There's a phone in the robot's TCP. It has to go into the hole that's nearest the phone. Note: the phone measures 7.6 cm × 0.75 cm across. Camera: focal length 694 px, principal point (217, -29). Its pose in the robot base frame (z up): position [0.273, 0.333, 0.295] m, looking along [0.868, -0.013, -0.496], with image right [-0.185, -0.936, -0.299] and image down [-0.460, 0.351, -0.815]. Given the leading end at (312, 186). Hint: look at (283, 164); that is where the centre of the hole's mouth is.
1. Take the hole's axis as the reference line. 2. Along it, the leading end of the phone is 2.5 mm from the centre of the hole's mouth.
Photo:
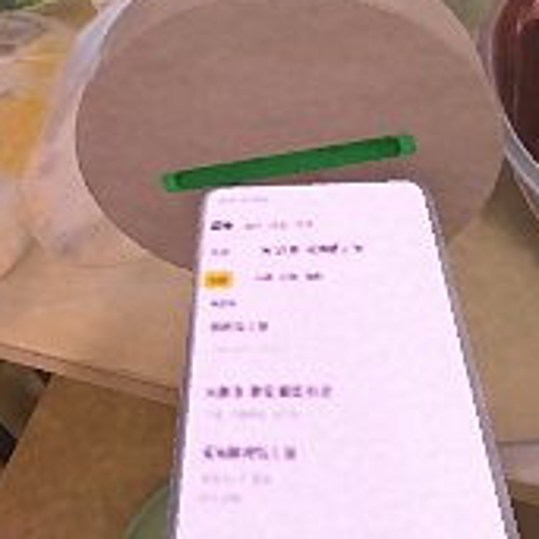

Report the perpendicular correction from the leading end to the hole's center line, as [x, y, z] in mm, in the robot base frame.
[1.9, 7.3, 10.0]
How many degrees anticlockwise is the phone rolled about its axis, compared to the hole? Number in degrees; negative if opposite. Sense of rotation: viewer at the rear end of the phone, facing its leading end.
-10
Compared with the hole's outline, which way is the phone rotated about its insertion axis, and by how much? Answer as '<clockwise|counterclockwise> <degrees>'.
clockwise 10
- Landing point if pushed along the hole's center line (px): (312, 180)
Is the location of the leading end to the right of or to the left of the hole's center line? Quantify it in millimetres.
Right, 9.4 mm
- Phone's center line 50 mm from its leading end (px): (322, 326)
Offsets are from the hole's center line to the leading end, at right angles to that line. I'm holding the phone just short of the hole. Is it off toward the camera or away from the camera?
It's off away from the camera.
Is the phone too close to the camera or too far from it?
Too far
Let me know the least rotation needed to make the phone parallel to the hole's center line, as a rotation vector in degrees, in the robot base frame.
[0, -1, 0]
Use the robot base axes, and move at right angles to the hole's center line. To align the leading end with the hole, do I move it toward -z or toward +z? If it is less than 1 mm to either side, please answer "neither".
+z
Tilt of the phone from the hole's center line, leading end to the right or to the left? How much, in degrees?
0 deg
